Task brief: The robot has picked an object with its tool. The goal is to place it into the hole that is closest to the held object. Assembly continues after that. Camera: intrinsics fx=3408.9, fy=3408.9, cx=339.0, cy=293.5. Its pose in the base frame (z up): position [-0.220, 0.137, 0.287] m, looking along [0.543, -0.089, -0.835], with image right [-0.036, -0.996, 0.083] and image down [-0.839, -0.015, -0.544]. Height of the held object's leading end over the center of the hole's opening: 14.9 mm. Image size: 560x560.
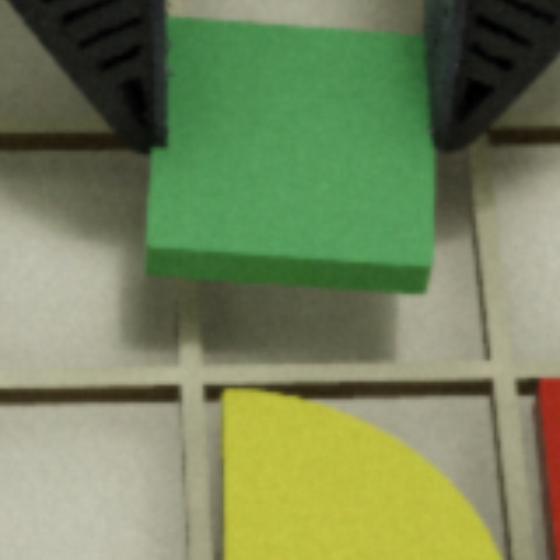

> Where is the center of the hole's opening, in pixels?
(337, 243)
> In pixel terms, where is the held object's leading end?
(291, 167)
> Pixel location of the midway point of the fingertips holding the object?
(294, 141)
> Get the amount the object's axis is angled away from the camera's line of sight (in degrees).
35
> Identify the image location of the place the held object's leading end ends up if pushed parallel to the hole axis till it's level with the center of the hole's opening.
(280, 255)
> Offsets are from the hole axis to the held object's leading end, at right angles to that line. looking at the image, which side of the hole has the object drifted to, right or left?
left
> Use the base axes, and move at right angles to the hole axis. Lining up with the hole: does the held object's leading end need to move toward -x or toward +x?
+x
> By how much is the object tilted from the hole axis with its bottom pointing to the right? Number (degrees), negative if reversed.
0
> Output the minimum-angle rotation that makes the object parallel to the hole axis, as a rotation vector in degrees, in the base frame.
[0, 1, 0]
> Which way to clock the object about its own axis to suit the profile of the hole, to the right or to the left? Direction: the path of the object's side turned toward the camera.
right
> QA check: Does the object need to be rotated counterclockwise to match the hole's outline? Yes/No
Yes
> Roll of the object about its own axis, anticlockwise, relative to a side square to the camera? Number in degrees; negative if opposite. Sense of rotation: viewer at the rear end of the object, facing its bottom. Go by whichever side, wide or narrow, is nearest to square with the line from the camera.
4
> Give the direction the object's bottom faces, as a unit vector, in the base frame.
[0.01, 0.00, -1.00]
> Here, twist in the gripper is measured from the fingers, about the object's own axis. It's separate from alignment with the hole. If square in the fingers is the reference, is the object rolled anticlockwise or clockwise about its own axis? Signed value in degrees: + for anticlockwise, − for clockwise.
-5
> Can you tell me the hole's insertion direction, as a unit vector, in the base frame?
[0.00, 0.00, -1.00]
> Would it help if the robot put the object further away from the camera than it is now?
Yes
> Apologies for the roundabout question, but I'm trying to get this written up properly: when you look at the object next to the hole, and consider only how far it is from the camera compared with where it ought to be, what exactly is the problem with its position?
It's too close to the camera
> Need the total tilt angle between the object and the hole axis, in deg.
1
